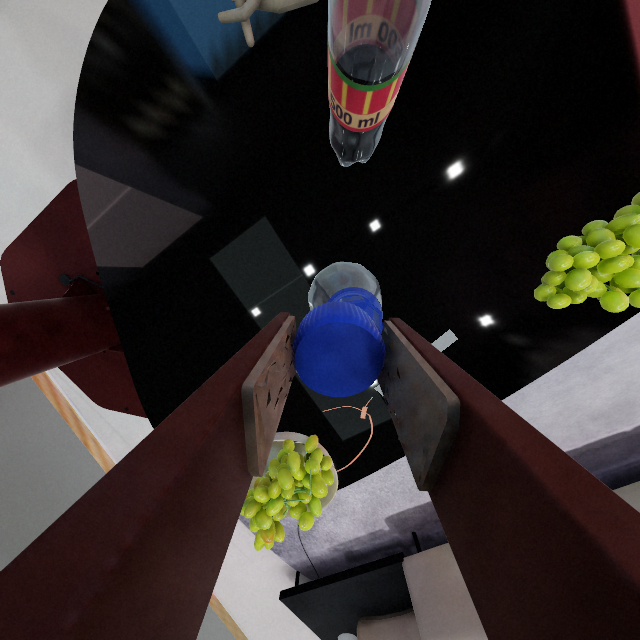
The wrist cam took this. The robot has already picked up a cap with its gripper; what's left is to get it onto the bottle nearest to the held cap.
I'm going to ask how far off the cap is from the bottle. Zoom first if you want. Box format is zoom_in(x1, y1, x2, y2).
zoom_in(240, 250, 410, 420)
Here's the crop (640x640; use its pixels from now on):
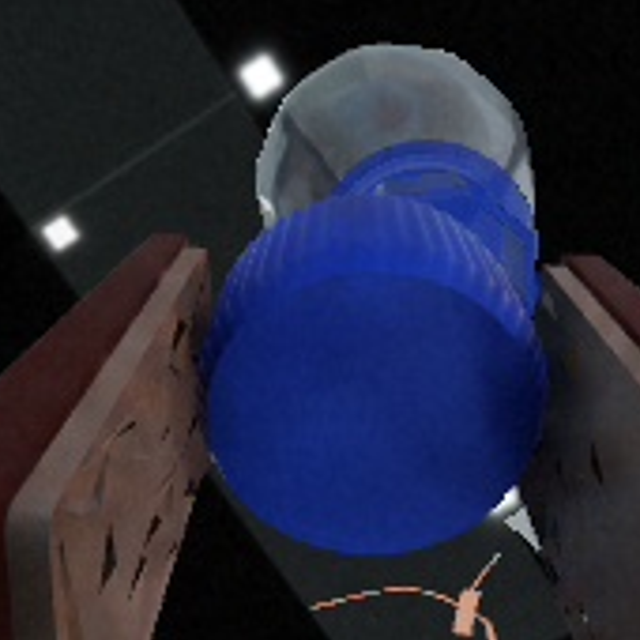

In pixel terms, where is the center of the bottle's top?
(438, 283)

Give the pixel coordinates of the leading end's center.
(363, 335)

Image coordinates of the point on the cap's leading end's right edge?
(512, 298)

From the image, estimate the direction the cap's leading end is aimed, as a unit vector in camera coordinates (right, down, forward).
[0.05, -0.36, 0.93]

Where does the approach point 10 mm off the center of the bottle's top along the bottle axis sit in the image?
(451, 309)

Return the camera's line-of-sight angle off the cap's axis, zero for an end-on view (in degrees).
27°

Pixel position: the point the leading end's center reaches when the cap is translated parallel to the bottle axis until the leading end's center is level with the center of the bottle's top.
(359, 291)

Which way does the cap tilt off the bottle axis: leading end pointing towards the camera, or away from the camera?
Towards

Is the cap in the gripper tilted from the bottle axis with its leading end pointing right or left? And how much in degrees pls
Right, 2°

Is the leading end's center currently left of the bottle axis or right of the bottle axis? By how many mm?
Left, 9.5 mm

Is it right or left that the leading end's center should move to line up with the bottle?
Right

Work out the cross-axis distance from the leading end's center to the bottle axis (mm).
9.7 mm
